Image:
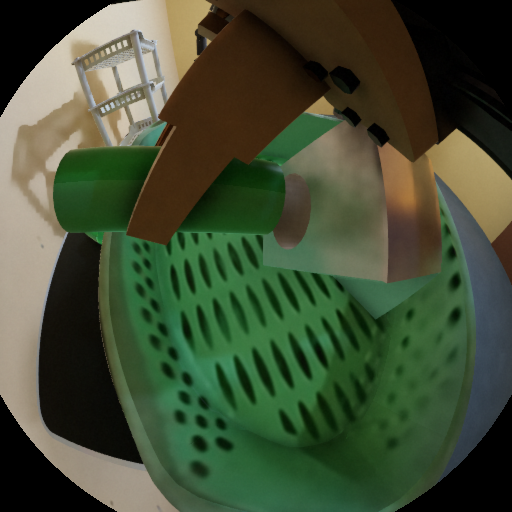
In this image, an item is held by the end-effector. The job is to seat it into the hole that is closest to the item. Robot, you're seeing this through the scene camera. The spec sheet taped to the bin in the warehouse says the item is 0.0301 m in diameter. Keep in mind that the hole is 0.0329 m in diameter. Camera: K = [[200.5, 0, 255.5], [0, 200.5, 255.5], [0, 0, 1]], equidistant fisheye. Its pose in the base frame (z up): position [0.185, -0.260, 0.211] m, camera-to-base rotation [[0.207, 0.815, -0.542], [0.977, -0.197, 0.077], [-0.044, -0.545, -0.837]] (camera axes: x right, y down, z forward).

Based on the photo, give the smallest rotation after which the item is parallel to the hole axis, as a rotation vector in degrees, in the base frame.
[2, -1, -2]
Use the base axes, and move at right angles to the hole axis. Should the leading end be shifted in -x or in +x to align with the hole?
+x
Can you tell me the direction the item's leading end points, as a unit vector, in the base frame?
[-0.03, 0.92, -0.38]
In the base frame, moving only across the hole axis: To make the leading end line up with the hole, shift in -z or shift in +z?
-z
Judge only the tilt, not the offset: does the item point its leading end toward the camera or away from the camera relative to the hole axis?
Away
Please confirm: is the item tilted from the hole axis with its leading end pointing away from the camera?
Yes
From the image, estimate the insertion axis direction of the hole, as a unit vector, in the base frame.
[0.00, 0.94, -0.35]
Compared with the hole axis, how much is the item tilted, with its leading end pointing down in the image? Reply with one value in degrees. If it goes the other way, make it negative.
1
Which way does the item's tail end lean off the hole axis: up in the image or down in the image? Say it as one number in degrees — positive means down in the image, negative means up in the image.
-1
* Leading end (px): (265, 197)
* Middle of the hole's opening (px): (288, 211)
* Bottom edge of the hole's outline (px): (283, 248)
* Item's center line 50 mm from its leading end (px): (135, 188)
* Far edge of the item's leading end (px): (251, 197)
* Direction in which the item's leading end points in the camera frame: [0.91, 0.00, 0.41]
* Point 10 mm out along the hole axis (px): (266, 208)
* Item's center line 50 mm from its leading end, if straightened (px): (137, 190)
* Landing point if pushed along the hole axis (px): (288, 201)
